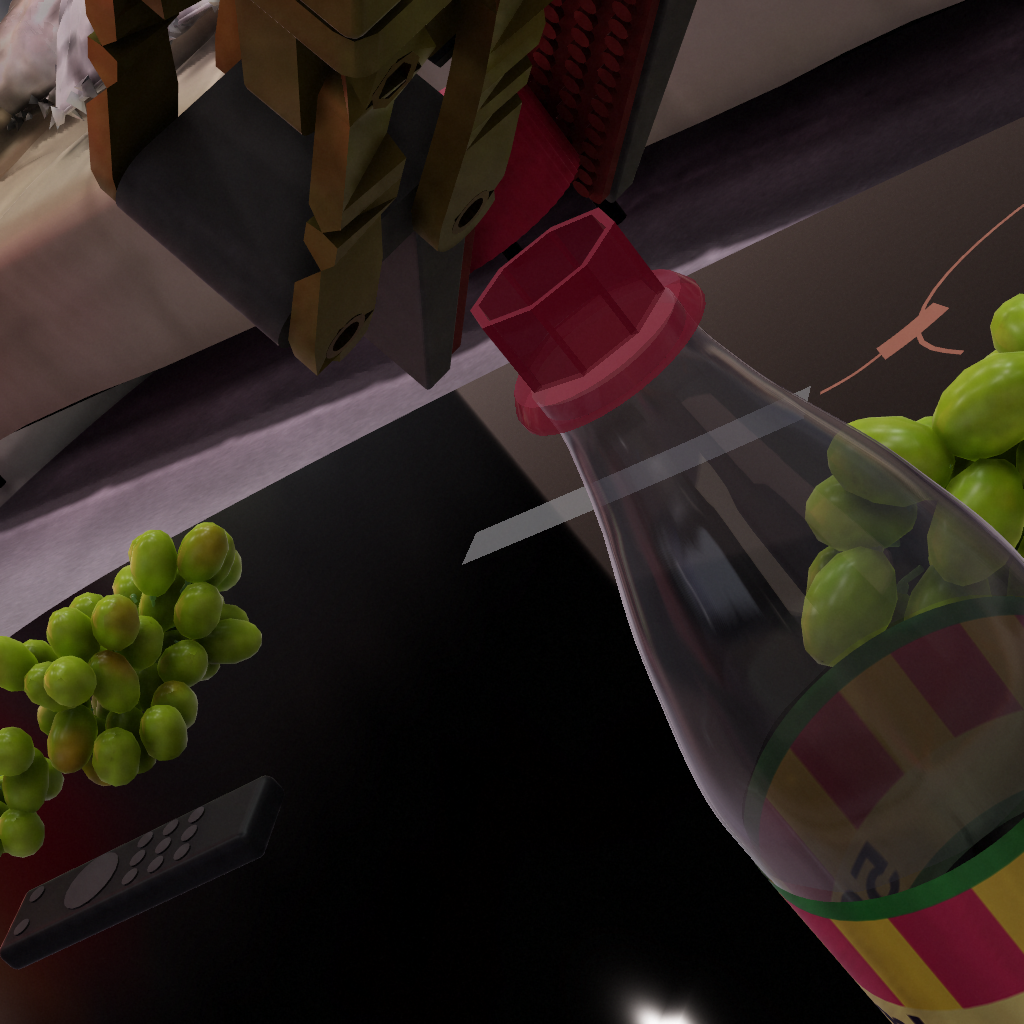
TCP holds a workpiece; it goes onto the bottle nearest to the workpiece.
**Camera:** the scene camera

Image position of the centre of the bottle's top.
(541, 267)
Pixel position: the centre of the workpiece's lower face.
(490, 220)
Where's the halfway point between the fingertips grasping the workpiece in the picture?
(473, 225)
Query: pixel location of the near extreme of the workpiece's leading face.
(510, 246)
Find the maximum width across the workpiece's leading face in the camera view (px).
218
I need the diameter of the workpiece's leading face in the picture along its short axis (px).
61
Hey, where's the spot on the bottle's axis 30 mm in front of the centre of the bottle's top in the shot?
(409, 98)
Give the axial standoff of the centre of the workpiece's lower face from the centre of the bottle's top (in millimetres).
8.8
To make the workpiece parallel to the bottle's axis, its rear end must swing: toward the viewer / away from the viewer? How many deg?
0°
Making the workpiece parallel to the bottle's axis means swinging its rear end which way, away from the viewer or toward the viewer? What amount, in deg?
0°
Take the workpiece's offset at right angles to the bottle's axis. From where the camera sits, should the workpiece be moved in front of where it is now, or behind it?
in front
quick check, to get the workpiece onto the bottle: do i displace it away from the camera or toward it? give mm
toward the camera, 3.3 mm
